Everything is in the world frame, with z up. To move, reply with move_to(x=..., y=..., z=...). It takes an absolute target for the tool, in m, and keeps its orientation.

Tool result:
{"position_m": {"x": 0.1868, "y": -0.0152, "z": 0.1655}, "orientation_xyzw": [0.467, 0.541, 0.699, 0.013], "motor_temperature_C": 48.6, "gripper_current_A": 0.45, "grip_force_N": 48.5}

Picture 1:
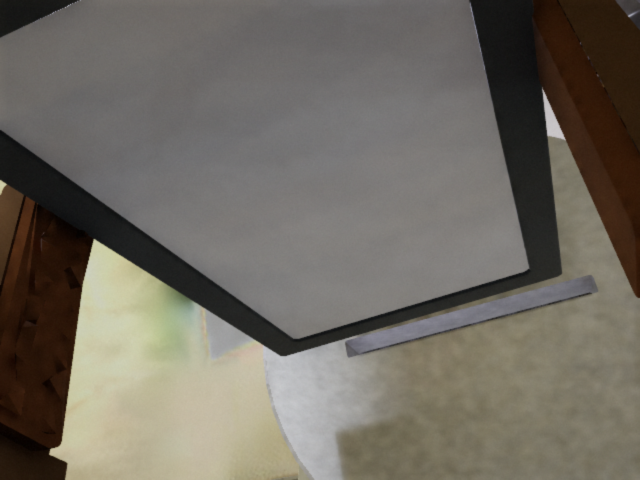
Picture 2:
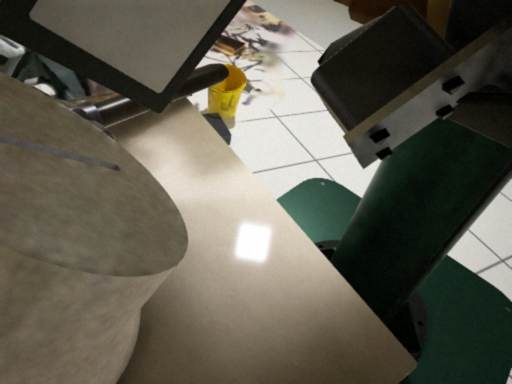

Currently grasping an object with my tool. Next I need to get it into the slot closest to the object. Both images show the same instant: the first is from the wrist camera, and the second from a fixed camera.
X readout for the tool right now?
0.1868 m

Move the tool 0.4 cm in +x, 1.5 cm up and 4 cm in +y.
move_to(x=0.1908, y=0.0248, z=0.1805)
